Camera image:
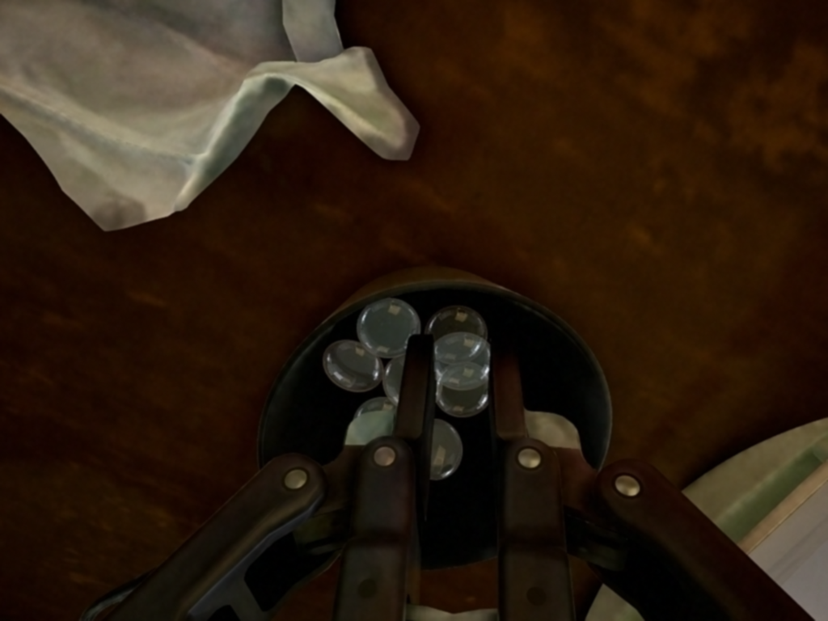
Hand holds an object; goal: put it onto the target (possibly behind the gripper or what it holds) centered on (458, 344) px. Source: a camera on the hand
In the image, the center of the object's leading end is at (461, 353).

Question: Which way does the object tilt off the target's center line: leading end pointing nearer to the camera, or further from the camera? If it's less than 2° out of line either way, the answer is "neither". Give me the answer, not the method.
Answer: Nearer

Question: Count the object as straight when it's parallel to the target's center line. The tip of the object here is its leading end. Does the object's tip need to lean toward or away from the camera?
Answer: It needs to lean away from the camera.
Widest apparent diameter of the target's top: 39 px
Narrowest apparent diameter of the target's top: 34 px
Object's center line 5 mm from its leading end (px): (461, 365)
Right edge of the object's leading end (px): (493, 349)
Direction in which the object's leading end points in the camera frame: [0.09, -0.58, 0.81]
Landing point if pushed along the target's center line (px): (459, 345)
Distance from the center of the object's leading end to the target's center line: 1 mm
